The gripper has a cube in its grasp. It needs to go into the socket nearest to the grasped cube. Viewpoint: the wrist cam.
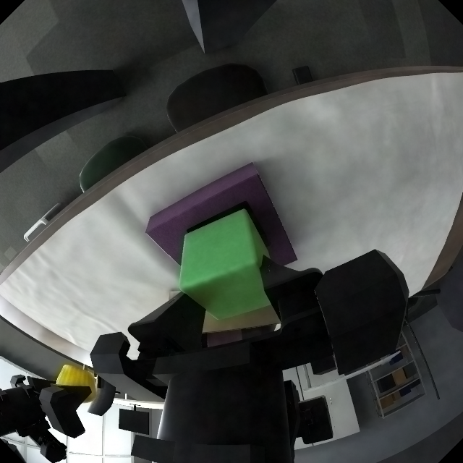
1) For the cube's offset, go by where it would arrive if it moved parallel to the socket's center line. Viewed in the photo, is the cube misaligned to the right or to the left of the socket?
Left
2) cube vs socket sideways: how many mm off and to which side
2.9 mm, left
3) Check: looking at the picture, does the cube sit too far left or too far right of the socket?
Too far left
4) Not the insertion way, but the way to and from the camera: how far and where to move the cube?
2.7 mm closer to the camera
